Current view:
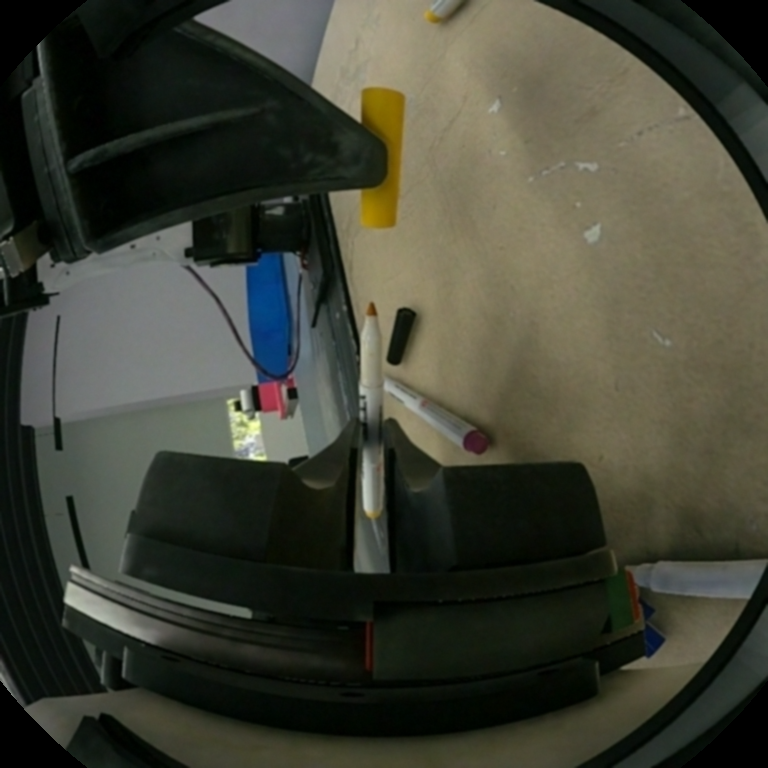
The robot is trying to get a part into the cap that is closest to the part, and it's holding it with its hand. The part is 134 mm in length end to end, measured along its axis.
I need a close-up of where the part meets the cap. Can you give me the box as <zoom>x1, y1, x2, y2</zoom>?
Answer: <zoom>240, 180, 480, 420</zoom>
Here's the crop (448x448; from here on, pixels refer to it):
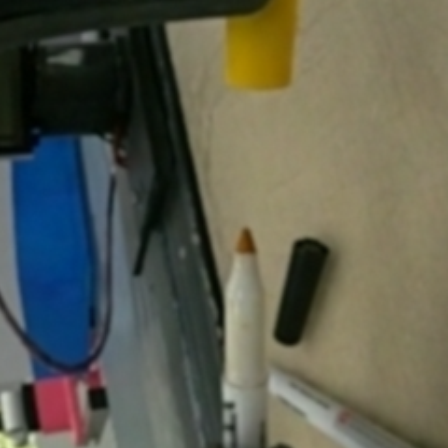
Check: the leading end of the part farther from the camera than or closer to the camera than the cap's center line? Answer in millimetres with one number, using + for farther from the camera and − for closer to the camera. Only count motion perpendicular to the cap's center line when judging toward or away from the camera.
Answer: -2.1
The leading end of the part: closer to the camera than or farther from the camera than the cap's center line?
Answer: closer
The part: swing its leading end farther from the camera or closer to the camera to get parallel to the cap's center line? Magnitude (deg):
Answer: closer, 6°
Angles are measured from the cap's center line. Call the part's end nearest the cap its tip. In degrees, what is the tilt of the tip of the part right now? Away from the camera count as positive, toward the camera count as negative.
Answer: +6°
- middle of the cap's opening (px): [259, 81]
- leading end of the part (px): [246, 227]
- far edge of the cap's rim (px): [259, 73]
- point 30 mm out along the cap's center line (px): [255, 235]
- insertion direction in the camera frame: [0.03, -0.72, -0.70]
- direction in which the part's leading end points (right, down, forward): [0.02, -0.79, -0.61]
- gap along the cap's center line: 27.1 mm
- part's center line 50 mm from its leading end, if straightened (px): [244, 415]
